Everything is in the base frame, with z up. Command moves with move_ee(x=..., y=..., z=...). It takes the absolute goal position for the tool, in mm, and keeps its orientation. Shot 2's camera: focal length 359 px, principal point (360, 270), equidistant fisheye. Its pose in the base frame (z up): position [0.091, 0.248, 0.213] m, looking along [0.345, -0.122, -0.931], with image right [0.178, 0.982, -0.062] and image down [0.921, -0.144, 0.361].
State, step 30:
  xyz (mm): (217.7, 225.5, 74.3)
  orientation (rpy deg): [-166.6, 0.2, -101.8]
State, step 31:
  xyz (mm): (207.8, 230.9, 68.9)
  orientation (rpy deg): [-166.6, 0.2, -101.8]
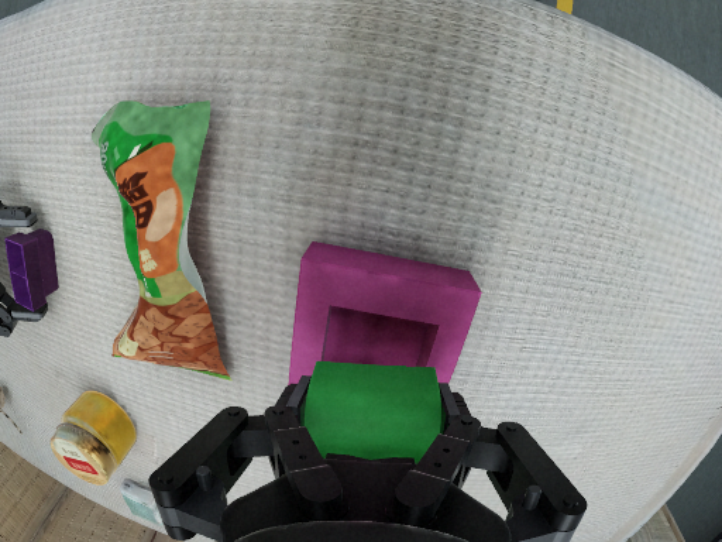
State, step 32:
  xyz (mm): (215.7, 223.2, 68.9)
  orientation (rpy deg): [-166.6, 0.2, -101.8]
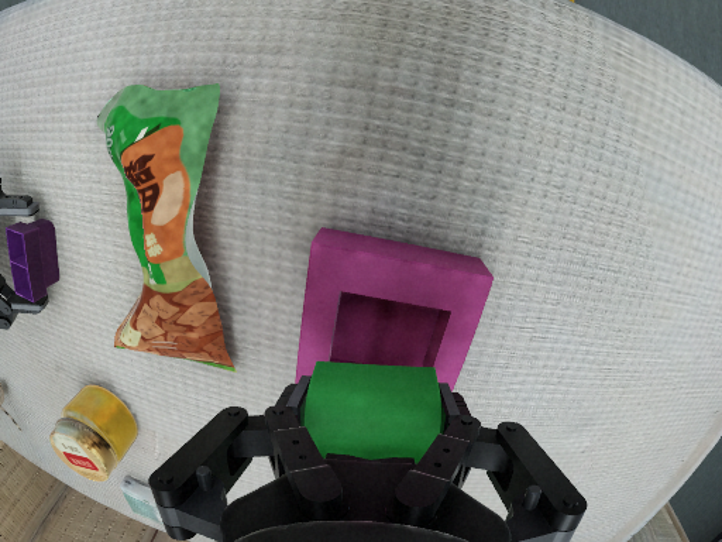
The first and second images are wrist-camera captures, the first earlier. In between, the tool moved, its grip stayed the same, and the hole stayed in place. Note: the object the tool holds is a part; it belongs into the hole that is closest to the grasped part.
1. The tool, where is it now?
(215.7, 223.2, 68.9)
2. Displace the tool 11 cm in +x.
move_ee(x=325.7, y=223.2, z=68.9)
